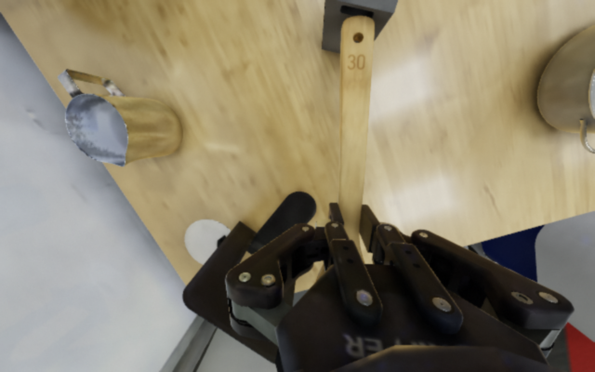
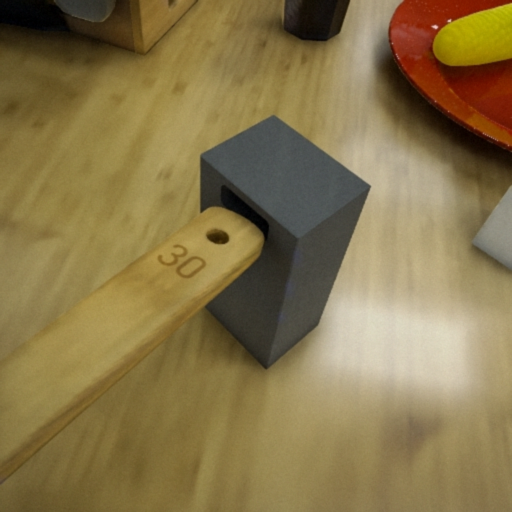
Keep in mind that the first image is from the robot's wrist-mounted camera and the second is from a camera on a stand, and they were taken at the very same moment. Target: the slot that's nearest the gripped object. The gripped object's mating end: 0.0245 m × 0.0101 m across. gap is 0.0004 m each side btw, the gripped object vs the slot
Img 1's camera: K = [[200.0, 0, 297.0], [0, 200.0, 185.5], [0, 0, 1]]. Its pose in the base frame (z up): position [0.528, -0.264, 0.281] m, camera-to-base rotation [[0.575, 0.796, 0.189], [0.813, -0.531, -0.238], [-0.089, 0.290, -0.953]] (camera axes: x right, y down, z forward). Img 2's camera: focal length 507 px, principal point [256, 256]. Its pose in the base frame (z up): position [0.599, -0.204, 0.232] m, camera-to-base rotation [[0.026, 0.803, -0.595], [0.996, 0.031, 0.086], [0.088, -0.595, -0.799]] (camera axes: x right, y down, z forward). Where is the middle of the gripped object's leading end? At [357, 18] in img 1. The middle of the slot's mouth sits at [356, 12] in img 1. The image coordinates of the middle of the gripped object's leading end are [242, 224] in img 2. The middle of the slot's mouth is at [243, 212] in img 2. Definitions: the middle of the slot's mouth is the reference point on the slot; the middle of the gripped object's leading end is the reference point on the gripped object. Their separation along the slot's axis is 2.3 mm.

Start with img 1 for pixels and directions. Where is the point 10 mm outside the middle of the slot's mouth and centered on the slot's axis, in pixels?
[352, 27]

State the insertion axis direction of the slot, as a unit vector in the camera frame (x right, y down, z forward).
[0.22, -0.93, -0.30]

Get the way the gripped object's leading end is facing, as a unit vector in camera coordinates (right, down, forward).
[0.03, -1.00, -0.08]

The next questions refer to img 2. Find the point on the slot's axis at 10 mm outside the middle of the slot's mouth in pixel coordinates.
[223, 225]

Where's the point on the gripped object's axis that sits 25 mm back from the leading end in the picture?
[201, 258]

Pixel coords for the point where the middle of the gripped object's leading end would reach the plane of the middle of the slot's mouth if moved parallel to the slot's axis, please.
[247, 221]

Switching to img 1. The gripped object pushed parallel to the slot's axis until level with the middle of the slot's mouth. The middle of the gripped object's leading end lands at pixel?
[358, 15]

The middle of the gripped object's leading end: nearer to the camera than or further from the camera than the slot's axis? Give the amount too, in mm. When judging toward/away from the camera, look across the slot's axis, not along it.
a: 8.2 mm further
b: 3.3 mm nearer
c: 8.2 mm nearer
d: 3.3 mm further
d

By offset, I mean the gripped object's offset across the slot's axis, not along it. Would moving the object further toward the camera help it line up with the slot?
Yes

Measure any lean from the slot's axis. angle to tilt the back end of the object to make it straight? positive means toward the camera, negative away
-12°

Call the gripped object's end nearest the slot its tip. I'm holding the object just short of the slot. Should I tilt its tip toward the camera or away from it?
Toward the camera.

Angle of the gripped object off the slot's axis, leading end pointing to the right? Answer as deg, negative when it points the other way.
-13
